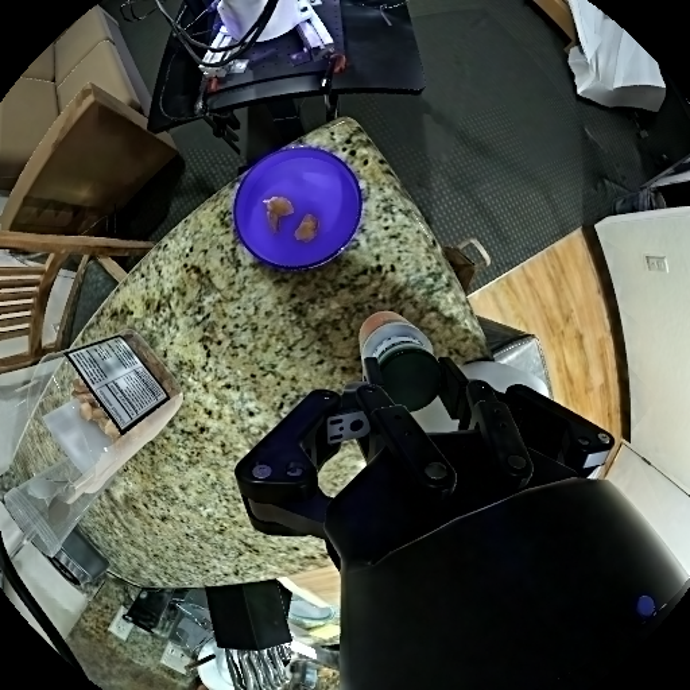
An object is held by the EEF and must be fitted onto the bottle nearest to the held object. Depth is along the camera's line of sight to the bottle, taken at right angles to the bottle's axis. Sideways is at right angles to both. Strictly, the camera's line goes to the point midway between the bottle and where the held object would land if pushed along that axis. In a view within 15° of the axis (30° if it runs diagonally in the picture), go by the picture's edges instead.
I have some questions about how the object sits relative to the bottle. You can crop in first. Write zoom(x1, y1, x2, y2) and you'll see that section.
zoom(320, 310, 460, 450)
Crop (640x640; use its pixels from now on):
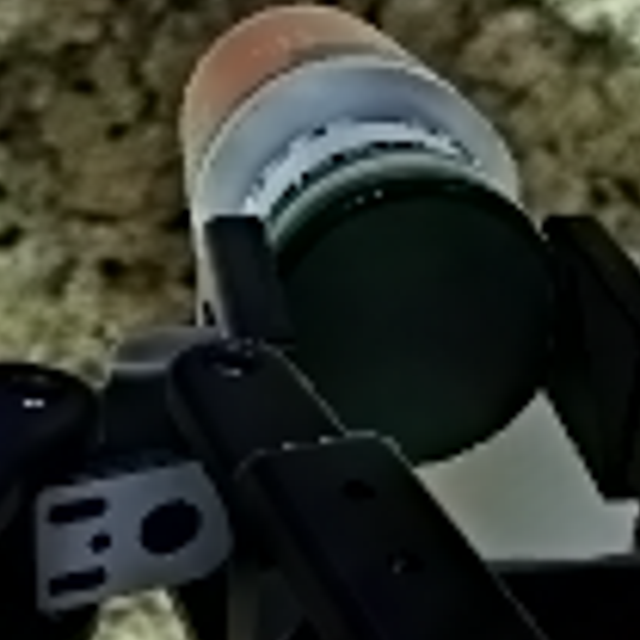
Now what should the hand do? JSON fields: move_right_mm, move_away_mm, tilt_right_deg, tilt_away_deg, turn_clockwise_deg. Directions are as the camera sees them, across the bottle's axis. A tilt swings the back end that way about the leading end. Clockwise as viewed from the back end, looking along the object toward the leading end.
{"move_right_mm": 0.1, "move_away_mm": 0.3, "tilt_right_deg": 2, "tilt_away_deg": -4, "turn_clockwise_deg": 0}
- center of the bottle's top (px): (387, 276)
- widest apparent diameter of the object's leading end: 301 px
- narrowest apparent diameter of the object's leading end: 269 px
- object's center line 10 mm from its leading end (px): (408, 321)
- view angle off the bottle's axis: 21.0°
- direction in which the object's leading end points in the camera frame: [0.01, -0.30, 0.95]
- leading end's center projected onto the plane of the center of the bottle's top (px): (385, 275)
